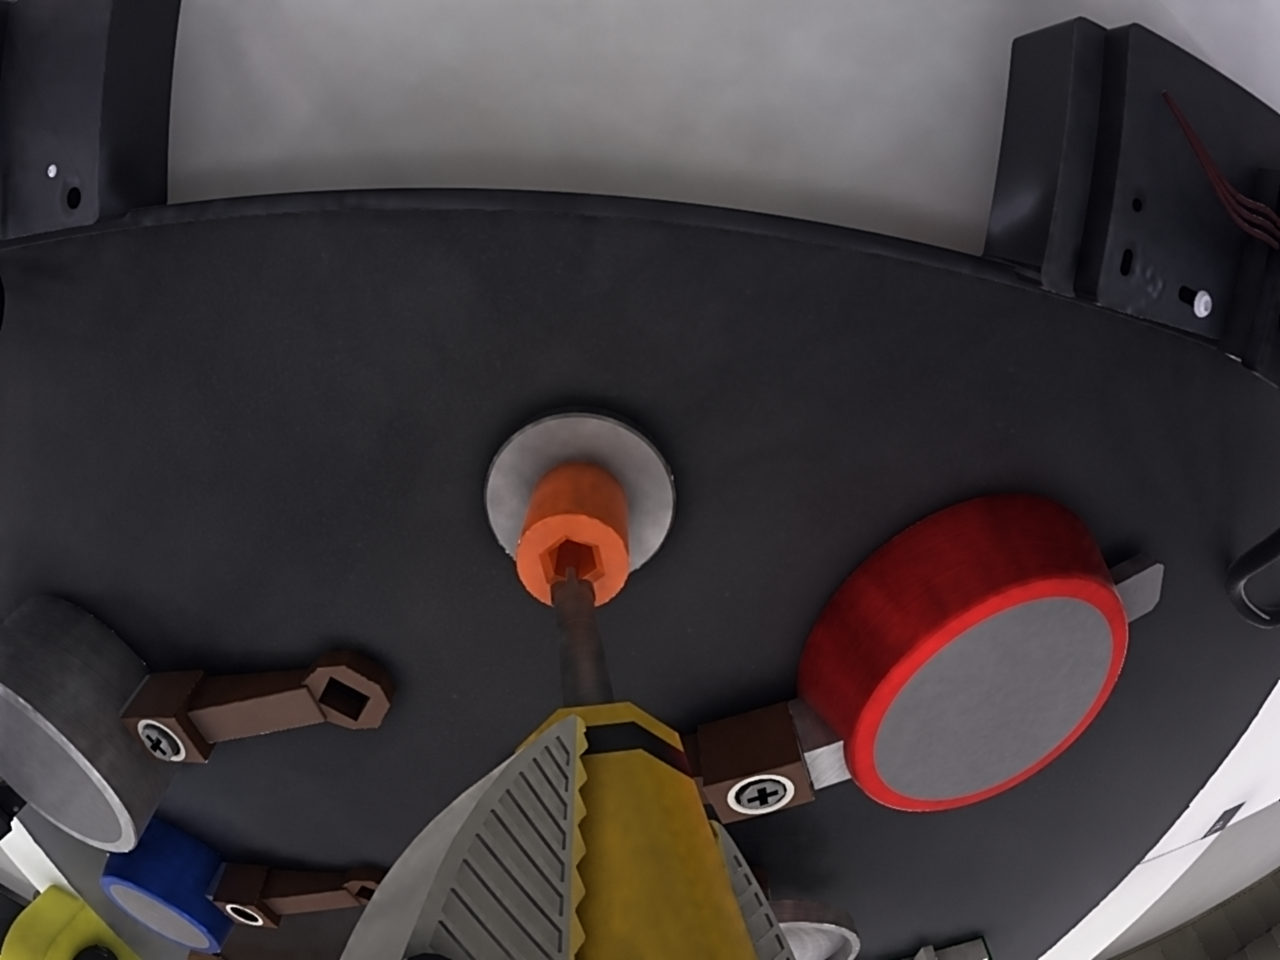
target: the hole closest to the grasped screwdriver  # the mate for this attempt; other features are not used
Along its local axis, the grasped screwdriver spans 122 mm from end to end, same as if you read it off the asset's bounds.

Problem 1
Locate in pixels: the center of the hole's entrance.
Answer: (572, 564)
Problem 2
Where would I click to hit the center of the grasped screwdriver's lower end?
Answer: (571, 583)
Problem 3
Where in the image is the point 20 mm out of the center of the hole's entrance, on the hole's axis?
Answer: (566, 613)
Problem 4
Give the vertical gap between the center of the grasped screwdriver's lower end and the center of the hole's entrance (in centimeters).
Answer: 0.48 cm
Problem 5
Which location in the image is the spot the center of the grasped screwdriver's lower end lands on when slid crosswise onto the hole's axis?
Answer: (570, 575)
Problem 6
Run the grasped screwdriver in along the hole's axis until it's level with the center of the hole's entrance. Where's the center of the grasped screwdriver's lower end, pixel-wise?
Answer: (572, 572)
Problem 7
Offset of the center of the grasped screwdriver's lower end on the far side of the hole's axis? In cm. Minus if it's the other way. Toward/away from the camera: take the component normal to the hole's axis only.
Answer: 0.21
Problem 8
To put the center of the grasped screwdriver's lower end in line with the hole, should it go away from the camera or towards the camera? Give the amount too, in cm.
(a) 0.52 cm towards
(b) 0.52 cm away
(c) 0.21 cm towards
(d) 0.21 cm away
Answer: c
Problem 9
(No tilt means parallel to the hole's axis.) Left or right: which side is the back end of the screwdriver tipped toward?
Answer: Right
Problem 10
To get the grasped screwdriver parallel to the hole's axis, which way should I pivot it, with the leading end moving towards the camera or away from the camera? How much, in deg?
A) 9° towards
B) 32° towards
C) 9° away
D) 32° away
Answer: A
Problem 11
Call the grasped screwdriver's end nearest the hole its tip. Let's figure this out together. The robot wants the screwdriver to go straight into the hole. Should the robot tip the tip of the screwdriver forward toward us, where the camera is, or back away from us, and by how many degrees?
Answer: Forward toward us, 9 degrees.
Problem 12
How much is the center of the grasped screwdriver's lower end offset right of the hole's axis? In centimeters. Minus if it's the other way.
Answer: 0.03
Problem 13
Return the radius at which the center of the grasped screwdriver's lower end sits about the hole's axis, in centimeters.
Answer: 0.21 cm
